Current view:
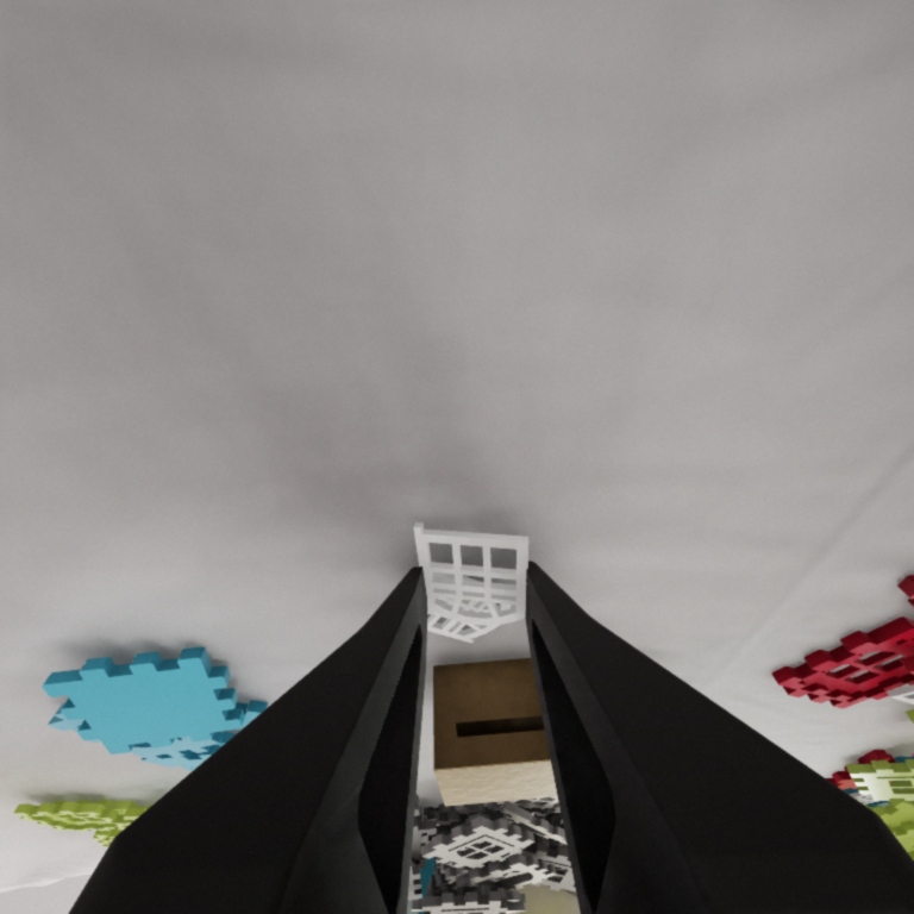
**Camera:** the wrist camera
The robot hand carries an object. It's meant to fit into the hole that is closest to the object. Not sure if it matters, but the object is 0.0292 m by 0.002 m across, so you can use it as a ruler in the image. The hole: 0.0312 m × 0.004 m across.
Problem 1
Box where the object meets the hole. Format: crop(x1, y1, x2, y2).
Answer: crop(340, 470, 680, 810)
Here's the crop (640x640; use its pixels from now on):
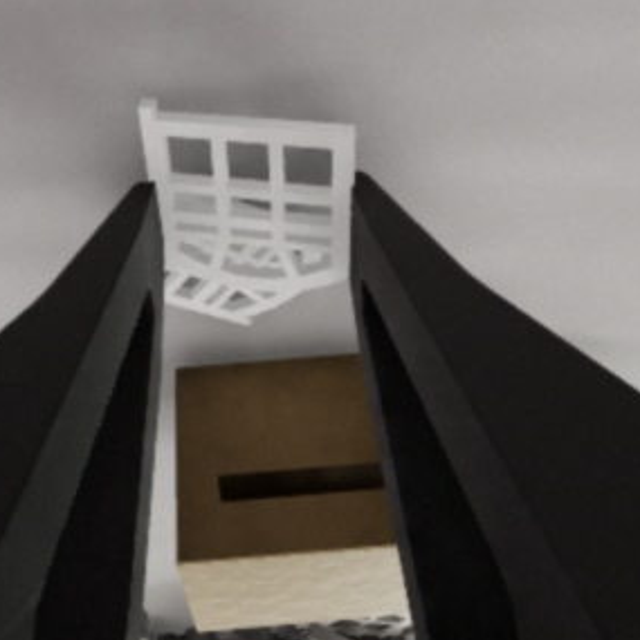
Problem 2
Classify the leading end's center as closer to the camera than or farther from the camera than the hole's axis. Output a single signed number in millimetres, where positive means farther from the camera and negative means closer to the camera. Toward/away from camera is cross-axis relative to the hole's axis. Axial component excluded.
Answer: 13.1
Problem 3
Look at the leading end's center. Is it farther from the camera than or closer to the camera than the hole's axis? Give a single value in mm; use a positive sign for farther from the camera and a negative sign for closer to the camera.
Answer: 13.1
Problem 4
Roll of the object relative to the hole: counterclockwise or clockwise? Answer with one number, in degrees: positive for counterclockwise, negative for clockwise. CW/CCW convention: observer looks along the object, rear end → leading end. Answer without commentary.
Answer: -13.4
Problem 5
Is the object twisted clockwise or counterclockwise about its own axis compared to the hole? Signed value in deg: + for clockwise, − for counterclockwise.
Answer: 13.4
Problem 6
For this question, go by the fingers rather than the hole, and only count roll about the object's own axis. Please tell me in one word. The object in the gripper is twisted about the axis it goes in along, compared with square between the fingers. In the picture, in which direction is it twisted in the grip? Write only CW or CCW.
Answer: CW
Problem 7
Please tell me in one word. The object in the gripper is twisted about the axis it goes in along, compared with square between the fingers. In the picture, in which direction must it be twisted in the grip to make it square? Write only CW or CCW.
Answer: CCW
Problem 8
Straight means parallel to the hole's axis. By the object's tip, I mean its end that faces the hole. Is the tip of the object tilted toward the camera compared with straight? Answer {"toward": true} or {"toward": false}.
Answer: {"toward": true}
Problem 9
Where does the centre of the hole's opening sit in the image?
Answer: [306, 481]
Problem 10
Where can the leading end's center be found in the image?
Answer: [255, 285]
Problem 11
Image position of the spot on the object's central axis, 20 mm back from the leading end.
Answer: [249, 190]
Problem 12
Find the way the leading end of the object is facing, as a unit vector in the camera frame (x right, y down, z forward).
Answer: [0.07, 0.88, 0.47]
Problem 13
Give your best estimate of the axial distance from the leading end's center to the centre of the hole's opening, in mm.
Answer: 40.3
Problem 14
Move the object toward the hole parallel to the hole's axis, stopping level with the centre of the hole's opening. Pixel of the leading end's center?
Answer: [262, 400]
